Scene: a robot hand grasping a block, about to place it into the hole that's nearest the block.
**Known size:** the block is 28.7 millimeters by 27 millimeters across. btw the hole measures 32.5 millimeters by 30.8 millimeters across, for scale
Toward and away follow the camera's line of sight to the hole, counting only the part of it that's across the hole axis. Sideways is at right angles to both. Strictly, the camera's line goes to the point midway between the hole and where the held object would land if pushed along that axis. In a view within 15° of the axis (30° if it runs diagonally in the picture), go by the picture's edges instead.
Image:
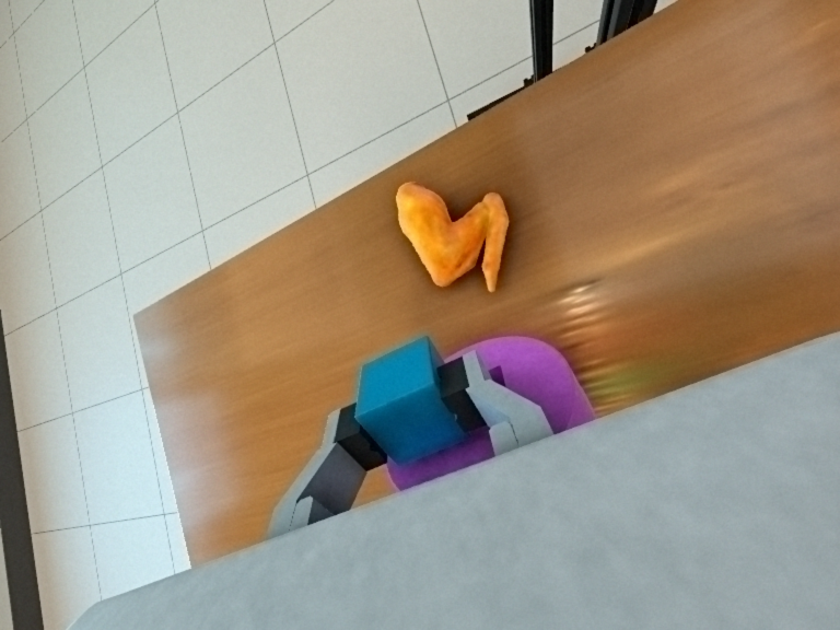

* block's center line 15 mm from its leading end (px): [412, 398]

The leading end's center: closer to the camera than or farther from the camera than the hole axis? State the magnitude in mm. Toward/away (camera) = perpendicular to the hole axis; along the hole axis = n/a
0 mm
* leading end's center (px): [430, 424]
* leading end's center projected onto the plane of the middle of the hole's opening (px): [437, 432]

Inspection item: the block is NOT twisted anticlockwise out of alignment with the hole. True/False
False
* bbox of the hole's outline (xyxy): [432, 364, 513, 451]
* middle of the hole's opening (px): [468, 405]

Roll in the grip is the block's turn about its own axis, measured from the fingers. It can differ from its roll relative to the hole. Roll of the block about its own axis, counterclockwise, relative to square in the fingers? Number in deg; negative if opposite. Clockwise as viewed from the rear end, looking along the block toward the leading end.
+1.1
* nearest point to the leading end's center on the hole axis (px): [462, 397]

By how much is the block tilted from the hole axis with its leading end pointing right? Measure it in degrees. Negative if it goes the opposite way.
-3.2

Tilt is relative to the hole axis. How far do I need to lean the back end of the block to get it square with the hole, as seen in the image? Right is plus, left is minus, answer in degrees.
-3.2°

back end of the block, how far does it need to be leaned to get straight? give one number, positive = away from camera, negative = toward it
+6.1°

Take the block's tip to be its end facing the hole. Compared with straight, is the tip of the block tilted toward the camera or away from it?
The tip is tilted 6.1° away from the camera.
